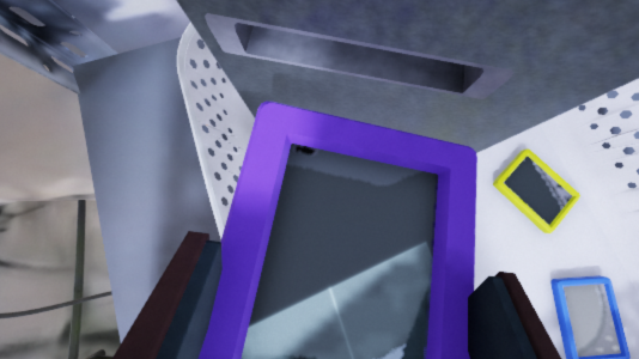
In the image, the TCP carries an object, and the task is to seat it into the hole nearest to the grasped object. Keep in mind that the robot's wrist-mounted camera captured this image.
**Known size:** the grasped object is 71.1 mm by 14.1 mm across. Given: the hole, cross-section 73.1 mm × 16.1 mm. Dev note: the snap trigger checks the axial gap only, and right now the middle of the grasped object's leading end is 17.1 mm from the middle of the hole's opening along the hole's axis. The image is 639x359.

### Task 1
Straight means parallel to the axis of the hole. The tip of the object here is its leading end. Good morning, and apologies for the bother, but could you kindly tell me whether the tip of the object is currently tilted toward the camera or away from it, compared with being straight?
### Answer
Away
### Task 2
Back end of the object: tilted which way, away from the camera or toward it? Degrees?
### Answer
Toward the camera, 3°
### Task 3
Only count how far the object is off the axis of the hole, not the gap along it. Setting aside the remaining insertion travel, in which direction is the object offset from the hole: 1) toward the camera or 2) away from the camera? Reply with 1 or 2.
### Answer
2
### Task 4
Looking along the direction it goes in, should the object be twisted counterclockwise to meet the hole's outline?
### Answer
Yes.
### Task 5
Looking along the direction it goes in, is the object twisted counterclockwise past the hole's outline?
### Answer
No.
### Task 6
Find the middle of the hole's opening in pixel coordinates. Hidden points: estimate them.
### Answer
[357, 60]
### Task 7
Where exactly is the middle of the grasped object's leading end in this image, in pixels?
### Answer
[369, 129]
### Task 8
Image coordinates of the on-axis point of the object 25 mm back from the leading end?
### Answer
[358, 205]
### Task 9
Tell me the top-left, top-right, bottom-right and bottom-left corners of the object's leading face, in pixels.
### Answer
[260, 95], [480, 146], [456, 156], [264, 113]
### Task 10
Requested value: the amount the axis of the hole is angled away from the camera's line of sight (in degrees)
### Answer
59
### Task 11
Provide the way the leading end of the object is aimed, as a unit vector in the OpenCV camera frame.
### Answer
[0.16, -0.94, 0.31]
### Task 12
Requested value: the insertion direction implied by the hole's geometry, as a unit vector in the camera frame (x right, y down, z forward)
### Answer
[0.16, -0.95, 0.26]
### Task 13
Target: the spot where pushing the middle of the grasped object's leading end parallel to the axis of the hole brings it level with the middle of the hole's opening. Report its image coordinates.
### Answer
[377, 82]
